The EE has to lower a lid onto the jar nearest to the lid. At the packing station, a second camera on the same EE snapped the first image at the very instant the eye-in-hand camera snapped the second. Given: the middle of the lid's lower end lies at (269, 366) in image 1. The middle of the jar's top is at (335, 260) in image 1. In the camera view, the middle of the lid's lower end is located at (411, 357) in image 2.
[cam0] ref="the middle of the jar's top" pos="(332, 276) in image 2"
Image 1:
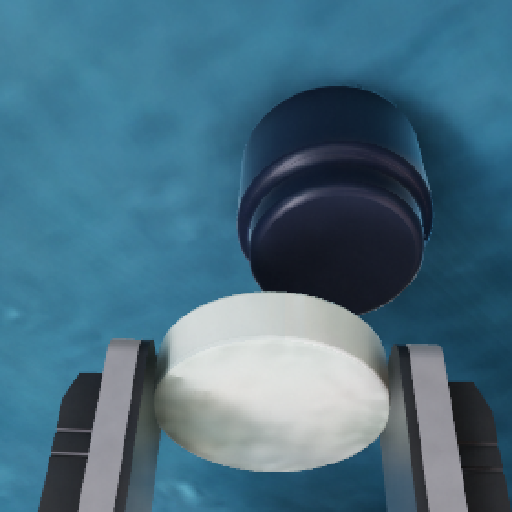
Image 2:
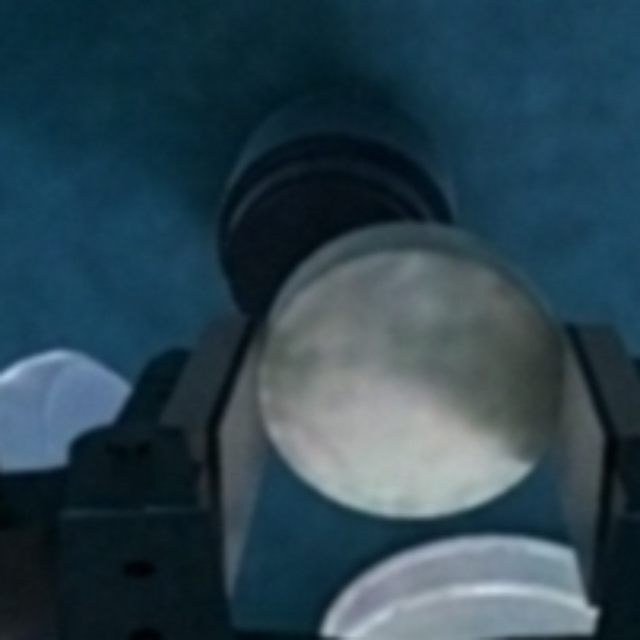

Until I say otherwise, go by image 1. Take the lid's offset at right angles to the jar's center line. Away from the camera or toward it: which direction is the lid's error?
Away from the camera.
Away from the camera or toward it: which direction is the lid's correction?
Toward the camera.
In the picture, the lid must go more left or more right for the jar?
More right
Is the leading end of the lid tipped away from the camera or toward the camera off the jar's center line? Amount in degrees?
Toward, 4 deg
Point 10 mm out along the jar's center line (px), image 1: (337, 294)
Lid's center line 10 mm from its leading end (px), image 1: (269, 413)
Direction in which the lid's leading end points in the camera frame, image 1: [0.08, -0.78, 0.62]
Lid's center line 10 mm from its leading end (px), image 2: (411, 391)
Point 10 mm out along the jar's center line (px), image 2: (327, 307)
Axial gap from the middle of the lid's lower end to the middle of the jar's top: 27 mm
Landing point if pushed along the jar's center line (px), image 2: (412, 268)
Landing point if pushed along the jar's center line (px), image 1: (271, 267)
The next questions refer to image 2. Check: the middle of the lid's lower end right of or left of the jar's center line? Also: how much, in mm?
Right, 12 mm
